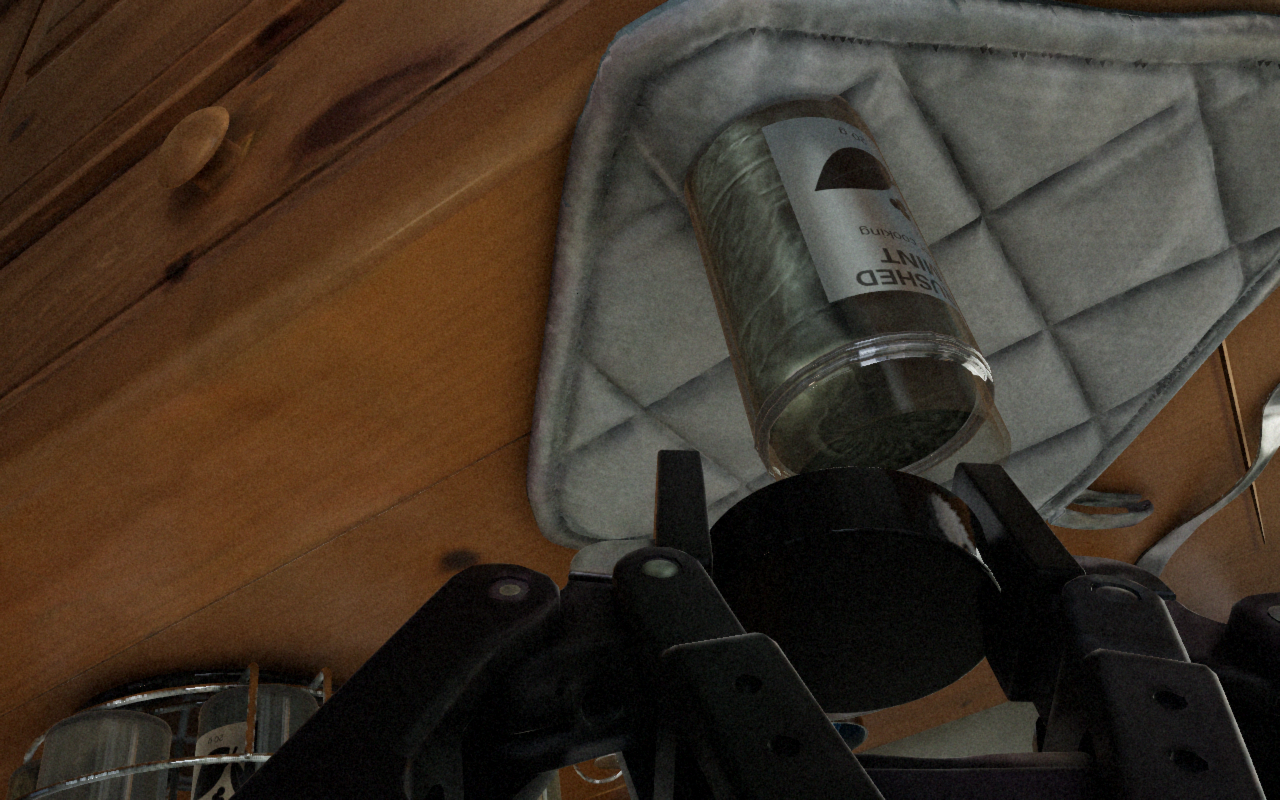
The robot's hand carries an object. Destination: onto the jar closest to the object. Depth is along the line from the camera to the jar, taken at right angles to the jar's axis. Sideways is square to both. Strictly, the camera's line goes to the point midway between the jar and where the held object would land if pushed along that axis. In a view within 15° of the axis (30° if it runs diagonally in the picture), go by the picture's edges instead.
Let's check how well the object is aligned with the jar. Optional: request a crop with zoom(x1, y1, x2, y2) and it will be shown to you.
zoom(400, 80, 1010, 690)
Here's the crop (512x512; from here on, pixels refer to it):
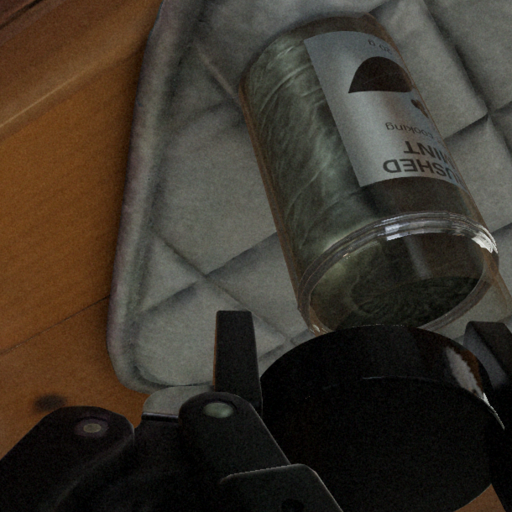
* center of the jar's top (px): (416, 334)
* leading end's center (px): (368, 409)
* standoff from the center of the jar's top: 17.5 mm
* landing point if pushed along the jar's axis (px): (344, 333)
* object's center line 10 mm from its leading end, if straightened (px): (383, 457)
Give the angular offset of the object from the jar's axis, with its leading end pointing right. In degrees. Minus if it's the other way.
+6
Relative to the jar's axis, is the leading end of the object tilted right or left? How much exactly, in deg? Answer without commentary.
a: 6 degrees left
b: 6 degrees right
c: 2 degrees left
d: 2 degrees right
b
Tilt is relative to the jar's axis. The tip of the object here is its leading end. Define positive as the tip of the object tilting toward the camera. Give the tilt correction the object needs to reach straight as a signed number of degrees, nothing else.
13
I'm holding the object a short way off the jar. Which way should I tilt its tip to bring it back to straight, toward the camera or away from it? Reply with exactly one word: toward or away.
toward
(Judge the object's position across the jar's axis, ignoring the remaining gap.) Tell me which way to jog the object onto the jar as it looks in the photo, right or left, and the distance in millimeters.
Right, 13.6 millimeters
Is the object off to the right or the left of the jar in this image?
The left
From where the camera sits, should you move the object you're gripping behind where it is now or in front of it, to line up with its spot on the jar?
Behind
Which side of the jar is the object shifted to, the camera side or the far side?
The camera side, 9.5 mm.
